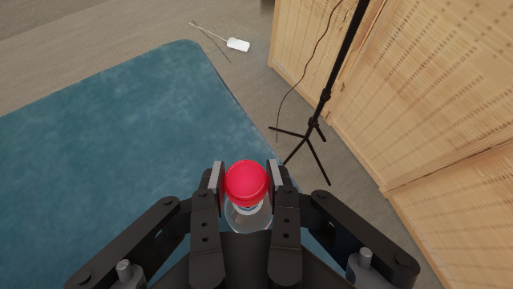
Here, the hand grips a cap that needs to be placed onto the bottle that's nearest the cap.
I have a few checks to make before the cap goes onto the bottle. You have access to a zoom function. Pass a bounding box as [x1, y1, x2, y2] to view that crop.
[200, 140, 300, 240]
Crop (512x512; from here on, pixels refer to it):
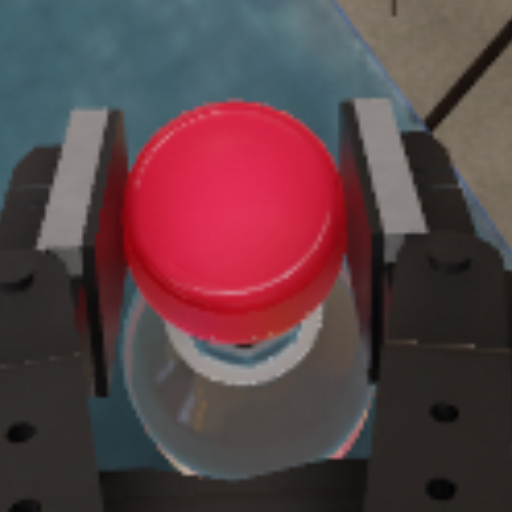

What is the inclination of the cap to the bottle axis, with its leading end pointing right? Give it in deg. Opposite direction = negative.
-1

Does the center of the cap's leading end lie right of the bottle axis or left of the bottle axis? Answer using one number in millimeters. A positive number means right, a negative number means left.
1.4

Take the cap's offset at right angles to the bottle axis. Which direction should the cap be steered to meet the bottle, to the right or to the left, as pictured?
It should be steered to the left.

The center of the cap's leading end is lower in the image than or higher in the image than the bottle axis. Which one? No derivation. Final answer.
lower

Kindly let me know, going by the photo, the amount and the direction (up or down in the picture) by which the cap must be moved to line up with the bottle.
Up, 3.5 mm

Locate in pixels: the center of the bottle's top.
(240, 285)

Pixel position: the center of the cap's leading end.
(236, 234)

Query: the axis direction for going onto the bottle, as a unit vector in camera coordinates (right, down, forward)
[0.00, 0.40, 0.92]

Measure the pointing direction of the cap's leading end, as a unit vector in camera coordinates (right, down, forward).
[-0.02, 0.42, 0.91]

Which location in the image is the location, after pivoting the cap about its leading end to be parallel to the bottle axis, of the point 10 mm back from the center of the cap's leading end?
(233, 217)

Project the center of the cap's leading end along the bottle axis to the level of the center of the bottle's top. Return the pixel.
(247, 304)
